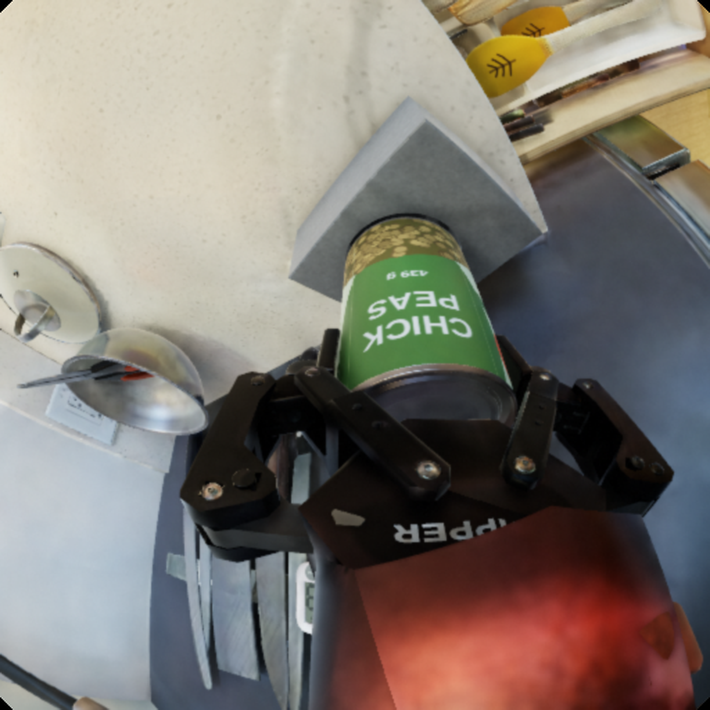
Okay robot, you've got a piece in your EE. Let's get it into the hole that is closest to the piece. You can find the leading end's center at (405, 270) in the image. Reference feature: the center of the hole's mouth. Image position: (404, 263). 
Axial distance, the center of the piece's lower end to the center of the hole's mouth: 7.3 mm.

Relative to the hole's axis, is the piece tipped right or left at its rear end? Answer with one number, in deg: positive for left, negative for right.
0.4
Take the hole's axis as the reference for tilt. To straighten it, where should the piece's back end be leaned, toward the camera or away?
It should be leaned away from the camera.
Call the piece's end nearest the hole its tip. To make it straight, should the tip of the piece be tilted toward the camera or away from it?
The tip should be tilted 7.6° toward the camera.
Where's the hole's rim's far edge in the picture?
(411, 302)
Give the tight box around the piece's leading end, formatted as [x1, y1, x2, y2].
[345, 216, 462, 314]
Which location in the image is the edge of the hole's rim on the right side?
(462, 254)
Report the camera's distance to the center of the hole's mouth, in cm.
22.1 cm
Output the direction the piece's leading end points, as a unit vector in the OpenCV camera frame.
[0.02, -0.74, 0.67]
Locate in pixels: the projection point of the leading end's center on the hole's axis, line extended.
(405, 270)
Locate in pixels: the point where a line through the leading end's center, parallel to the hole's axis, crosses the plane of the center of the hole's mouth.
(403, 263)
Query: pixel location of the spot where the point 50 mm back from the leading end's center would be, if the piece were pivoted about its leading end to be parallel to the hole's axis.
(415, 332)
